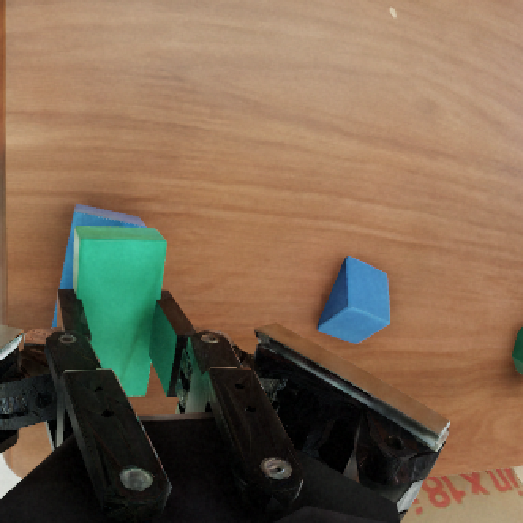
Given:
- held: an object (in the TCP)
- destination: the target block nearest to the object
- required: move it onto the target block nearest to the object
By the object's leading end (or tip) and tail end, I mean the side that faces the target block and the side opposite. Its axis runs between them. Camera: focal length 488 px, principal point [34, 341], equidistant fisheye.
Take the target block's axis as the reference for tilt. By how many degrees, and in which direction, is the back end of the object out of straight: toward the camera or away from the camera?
9.3°, away from the camera

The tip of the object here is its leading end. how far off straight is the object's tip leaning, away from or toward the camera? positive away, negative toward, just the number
-9.3°

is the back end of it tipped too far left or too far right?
right

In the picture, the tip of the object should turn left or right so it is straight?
right

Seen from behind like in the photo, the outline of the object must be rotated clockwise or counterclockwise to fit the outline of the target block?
clockwise

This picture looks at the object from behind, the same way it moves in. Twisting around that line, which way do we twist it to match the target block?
Clockwise.

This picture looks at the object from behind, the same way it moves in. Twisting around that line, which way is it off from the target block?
Counterclockwise.

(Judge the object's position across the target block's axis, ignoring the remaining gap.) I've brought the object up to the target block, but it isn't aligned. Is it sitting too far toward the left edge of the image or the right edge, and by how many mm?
The right edge, 5 mm

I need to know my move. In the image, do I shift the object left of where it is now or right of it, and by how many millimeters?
Left of it, 5 mm
